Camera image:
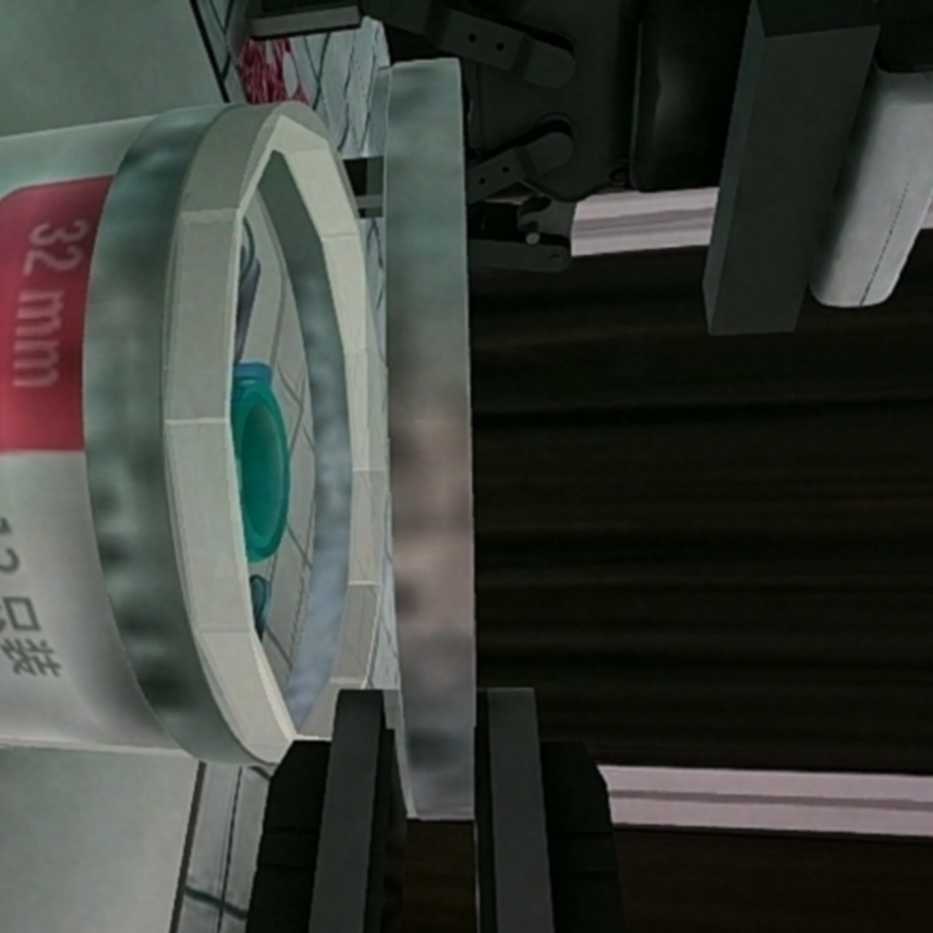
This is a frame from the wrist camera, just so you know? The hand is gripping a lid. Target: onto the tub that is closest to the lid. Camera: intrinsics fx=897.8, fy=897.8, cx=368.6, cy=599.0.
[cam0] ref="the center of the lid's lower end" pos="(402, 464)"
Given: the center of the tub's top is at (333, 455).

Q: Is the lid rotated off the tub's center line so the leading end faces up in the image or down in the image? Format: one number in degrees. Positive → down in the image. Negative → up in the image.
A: 0

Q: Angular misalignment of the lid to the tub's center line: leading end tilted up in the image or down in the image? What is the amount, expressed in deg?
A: 0°

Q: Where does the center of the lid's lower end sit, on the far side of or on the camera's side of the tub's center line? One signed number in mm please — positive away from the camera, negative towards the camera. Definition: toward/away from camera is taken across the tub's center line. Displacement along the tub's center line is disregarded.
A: -9

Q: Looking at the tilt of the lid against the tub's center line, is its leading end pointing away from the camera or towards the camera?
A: towards

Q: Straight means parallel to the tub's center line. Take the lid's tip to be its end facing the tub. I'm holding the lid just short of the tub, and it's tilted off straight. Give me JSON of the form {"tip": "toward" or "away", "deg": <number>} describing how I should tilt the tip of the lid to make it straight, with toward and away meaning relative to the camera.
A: {"tip": "away", "deg": 6}

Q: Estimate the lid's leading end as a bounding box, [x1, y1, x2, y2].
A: [365, 66, 420, 817]

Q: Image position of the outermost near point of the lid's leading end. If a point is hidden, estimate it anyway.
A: (369, 468)

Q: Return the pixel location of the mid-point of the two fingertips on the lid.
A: (437, 781)

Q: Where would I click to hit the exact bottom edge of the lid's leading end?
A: (413, 792)

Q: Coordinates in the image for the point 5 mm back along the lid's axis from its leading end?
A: (436, 463)

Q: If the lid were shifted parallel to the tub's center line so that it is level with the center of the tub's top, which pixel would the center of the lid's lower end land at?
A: (319, 467)

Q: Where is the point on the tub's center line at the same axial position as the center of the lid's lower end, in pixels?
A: (411, 452)

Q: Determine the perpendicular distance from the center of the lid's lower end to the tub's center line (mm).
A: 9 mm
